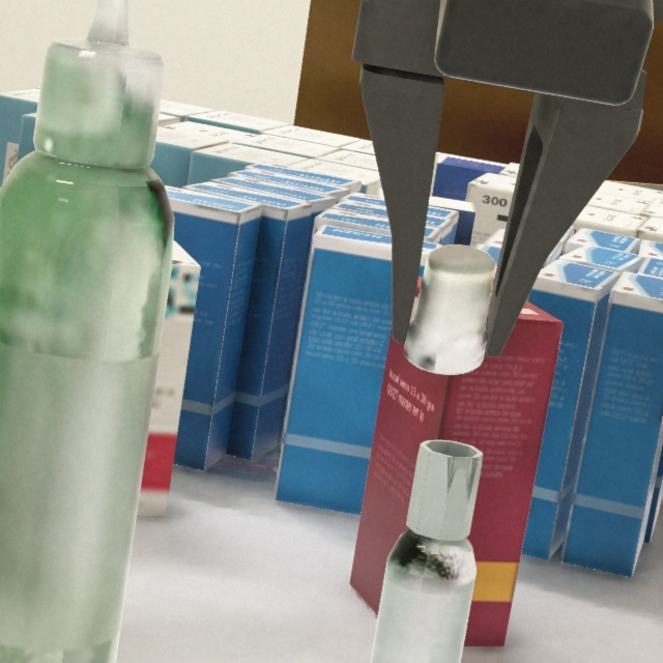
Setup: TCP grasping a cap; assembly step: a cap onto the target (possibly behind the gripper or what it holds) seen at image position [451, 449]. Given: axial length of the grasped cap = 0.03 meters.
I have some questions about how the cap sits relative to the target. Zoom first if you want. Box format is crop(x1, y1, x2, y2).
crop(240, 160, 560, 480)
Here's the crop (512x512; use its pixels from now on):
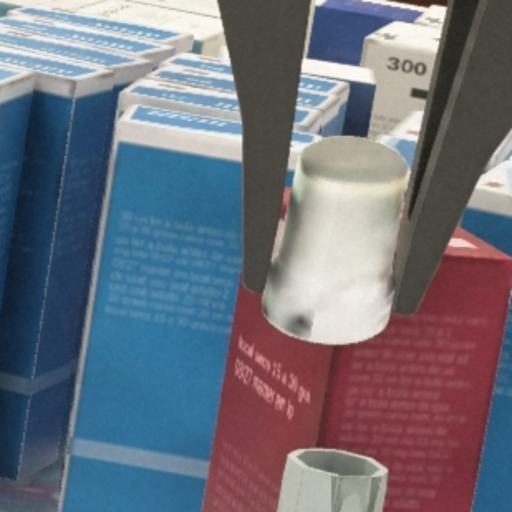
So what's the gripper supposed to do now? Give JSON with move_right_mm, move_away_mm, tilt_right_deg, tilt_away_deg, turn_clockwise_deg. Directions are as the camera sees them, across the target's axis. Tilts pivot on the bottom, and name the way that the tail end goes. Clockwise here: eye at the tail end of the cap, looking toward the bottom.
{"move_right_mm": 6.5, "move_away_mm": 0.3, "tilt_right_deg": -1, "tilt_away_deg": 18, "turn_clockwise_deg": 0}
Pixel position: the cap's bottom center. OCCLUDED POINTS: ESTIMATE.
(324, 313)
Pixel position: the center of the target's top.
(338, 463)
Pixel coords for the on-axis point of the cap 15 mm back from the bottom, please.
(339, 236)
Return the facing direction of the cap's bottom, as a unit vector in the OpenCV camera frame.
[-0.13, 0.85, 0.50]
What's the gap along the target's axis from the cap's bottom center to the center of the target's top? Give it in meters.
0.0253 m
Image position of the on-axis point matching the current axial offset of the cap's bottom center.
(363, 319)
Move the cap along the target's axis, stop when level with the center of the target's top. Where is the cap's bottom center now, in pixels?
(300, 457)
